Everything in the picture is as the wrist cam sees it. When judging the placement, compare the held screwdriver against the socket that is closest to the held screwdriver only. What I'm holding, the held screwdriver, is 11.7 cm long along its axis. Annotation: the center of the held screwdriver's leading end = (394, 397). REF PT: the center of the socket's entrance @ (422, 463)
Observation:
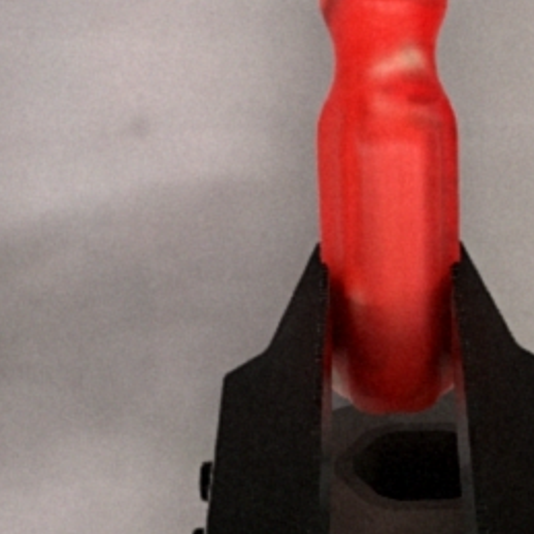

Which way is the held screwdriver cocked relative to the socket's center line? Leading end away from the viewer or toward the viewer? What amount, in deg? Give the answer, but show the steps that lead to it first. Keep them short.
Leading end at (394, 397)
50 mm back along its center line: (386, 85)
If it were straight, that would be at (385, 85)
The difference has a component of 0.1 px away from the viewer
At about 1.37 px/mm, that's 0.1 / 1.37 = 0.1 mm
Its back end leans asin(0.1 / 50) = 0° that way
=> 0°

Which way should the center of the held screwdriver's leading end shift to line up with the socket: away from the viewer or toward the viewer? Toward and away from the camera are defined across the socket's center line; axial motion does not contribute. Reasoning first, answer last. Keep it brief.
Leading end at (394, 397), socket at (422, 463)
Gap along the axis ≈ 8.5 mm
Pushed straight in, it lands at (395, 445)
Its miss has a component of 18.0 px away from the viewer
Scale that way ≈ 3.23 px/mm
Offset = 18.0 / 3.23 = 5.6 mm
=> Toward

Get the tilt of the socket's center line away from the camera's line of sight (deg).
60

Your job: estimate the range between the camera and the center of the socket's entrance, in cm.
18.4 cm

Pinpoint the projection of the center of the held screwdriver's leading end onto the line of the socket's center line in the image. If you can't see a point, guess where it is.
(421, 413)

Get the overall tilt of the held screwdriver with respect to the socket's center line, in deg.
0
